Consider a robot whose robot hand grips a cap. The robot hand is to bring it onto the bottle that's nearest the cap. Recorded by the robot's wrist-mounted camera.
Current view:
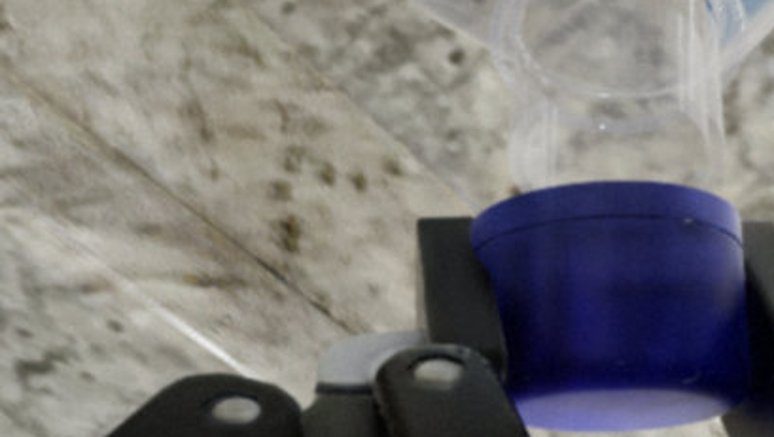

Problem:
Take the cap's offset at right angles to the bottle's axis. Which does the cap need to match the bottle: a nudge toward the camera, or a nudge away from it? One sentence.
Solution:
It needs a nudge toward the camera.
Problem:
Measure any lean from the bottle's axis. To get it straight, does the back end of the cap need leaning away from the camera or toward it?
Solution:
Toward the camera
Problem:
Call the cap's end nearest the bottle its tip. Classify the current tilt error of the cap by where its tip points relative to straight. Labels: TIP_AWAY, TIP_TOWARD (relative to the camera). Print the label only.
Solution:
TIP_TOWARD
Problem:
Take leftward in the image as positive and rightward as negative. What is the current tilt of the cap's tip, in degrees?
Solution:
4°
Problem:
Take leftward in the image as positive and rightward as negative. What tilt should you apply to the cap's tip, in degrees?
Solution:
-4°
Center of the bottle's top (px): (614, 160)
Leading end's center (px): (602, 226)
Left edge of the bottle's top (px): (505, 159)
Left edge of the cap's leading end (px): (469, 232)
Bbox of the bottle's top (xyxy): [508, 81, 724, 230]
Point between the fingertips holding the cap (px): (584, 287)
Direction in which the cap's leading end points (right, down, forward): [0.00, -0.95, 0.33]
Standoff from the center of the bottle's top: 6 mm
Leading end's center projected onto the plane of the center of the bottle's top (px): (603, 186)
